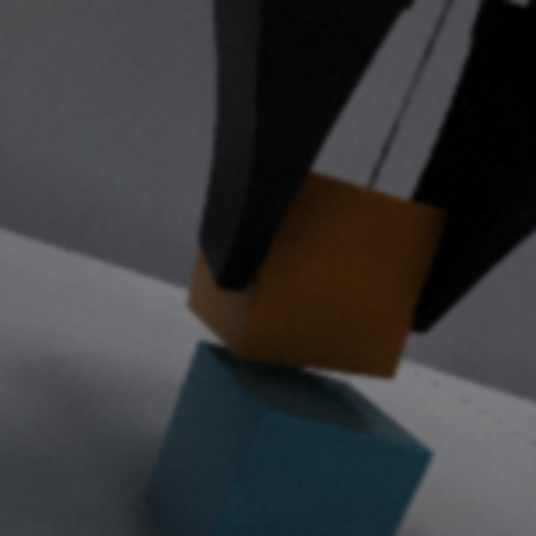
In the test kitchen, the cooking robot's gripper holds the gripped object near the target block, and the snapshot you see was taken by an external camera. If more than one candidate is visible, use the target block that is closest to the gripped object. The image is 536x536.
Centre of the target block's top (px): [313, 392]
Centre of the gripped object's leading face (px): [285, 342]
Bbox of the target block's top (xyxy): [197, 337, 438, 451]
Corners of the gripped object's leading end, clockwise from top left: [184, 306], [320, 329], [394, 381], [237, 360]
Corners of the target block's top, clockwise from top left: [197, 337], [347, 381], [438, 451], [262, 408]
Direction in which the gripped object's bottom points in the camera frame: [-0.27, 0.92, 0.28]
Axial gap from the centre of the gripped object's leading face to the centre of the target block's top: 3.6 mm
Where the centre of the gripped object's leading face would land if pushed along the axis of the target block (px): [280, 355]

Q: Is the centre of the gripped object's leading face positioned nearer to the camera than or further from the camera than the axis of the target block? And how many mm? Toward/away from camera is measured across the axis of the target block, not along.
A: Can't tell exactly from this view: somewhere between 18.0 mm further and 33.0 mm further. I'd look again from closer, or from another side.

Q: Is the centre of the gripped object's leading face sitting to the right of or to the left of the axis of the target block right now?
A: Left

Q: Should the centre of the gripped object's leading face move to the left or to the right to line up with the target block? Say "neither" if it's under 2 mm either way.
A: Right

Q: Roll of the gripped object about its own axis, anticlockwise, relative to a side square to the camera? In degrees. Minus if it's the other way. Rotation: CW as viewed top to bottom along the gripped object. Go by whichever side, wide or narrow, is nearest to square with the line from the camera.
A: +27

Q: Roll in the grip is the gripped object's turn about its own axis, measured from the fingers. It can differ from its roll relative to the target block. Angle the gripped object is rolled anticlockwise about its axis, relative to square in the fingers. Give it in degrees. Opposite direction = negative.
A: +1

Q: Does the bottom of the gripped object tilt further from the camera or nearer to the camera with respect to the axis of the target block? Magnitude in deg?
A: 4° further

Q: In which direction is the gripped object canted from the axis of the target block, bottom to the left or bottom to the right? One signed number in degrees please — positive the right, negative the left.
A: +6

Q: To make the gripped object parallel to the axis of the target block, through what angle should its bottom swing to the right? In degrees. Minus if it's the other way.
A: -6
